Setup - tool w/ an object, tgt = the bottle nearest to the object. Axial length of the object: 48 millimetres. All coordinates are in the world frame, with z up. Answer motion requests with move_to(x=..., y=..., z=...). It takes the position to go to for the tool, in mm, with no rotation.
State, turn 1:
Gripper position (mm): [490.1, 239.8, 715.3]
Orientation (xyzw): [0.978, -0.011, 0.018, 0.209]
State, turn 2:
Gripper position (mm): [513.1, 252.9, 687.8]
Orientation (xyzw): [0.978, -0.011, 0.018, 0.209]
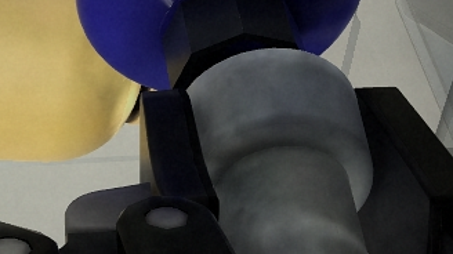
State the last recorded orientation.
[0.978, -0.011, 0.018, 0.209]

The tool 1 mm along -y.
move_to(x=513.1, y=251.9, z=687.8)

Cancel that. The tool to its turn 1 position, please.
move_to(x=490.1, y=239.8, z=715.3)

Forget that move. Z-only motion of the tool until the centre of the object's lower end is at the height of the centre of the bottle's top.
move_to(x=513.1, y=252.9, z=680.5)
